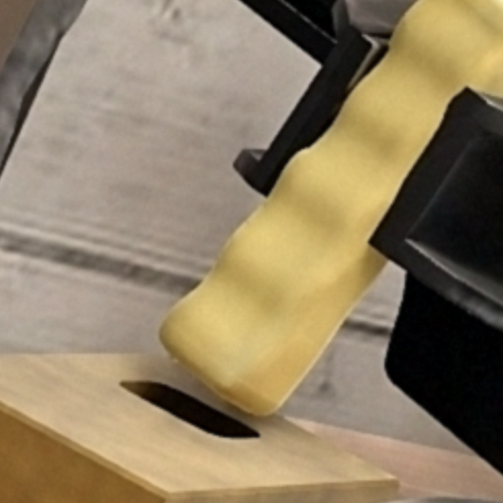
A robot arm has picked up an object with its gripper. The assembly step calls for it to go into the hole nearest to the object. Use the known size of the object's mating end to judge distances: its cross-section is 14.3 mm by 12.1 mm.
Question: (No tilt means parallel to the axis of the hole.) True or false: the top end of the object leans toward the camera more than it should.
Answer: False
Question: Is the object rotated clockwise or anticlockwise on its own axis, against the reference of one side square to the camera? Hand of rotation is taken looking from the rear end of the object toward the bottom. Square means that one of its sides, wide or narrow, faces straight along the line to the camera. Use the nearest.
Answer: Clockwise
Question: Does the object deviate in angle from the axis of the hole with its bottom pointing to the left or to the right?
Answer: Left
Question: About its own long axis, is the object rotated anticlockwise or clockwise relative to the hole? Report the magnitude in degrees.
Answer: Clockwise, 10°
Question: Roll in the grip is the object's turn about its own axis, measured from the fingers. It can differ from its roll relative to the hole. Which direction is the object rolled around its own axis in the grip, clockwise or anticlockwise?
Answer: Clockwise
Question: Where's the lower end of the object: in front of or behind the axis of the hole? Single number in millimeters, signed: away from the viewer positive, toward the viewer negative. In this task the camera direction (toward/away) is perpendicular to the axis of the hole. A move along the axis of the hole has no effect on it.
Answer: 0.7
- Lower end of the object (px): (207, 382)
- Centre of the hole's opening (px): (190, 409)
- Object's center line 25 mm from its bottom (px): (342, 205)
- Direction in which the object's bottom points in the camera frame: [-0.61, 0.80, 0.02]
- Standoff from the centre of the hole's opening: 3.5 mm
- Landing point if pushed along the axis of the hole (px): (195, 410)
